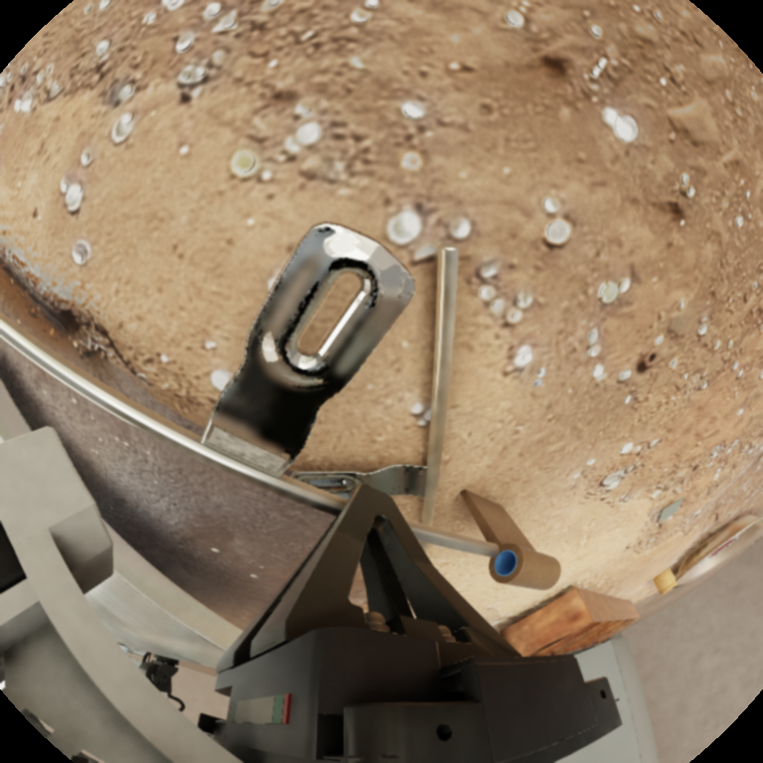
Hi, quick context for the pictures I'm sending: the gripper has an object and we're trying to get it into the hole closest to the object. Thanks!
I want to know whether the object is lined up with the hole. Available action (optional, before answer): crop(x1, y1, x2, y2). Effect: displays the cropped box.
crop(430, 500, 530, 600)
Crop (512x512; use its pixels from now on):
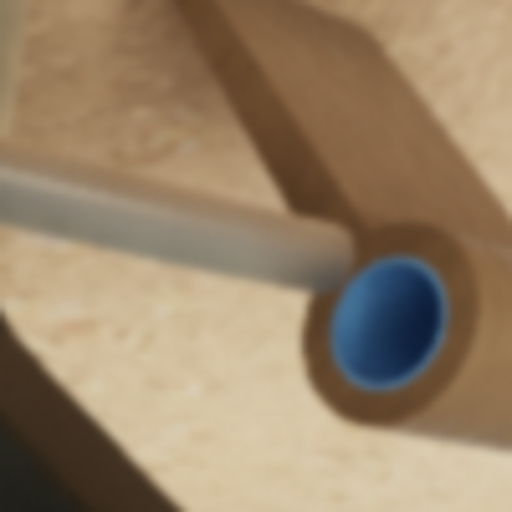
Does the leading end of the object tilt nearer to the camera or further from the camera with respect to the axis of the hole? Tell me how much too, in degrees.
nearer, 0.8 degrees
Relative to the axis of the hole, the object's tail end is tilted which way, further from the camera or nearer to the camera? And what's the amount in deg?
further, 0.8 degrees
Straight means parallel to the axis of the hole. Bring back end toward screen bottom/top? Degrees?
Toward screen top, 3.2°
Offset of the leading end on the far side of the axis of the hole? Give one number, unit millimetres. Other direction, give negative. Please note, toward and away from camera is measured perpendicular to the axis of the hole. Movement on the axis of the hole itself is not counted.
4.9
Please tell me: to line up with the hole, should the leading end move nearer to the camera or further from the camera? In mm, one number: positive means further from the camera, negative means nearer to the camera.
-4.9
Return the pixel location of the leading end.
(331, 260)
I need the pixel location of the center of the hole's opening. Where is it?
(388, 323)
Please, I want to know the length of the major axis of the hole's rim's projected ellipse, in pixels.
126 px
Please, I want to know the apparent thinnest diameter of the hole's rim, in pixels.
100 px
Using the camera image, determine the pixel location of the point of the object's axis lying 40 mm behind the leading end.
(44, 191)
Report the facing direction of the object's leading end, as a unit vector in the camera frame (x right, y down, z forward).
[0.81, 0.45, 0.37]
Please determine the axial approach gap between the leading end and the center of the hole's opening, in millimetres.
6.3 mm
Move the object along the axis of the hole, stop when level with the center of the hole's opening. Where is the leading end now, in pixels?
(366, 271)
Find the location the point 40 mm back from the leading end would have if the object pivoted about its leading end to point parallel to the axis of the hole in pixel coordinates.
(57, 169)
